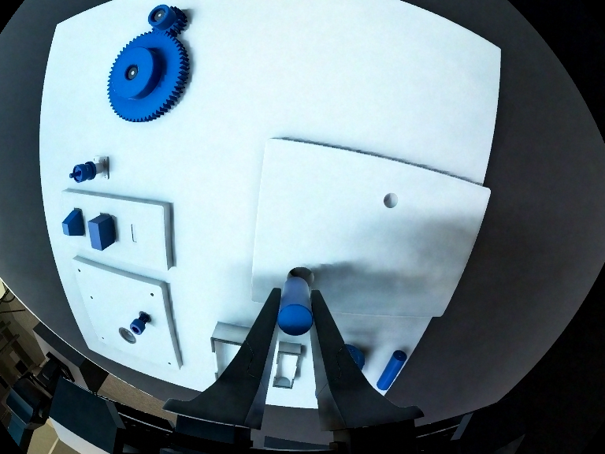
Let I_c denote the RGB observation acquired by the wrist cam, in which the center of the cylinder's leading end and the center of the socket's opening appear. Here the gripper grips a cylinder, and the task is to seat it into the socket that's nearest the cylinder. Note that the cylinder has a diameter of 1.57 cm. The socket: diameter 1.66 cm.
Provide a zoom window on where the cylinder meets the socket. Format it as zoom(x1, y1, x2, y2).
zoom(220, 230, 390, 400)
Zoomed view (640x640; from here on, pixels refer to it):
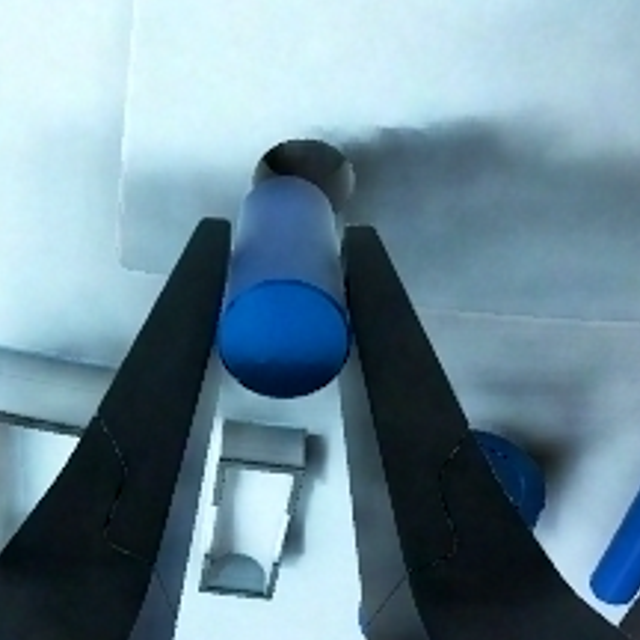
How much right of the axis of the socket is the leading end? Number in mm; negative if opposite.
-2.7
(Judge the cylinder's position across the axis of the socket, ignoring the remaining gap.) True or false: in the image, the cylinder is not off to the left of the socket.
False
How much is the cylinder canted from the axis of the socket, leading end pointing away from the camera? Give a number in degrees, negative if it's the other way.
+17
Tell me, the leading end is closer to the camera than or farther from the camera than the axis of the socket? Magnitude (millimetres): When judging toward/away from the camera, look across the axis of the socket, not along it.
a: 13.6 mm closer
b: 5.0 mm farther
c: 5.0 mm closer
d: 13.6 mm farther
b
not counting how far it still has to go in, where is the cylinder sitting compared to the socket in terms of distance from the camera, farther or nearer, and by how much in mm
farther, 5.0 mm
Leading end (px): [286, 220]
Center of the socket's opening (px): [303, 182]
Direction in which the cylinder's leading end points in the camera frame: [-0.02, -0.05, 1.00]
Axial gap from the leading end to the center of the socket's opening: 4.1 mm
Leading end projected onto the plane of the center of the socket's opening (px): [286, 207]
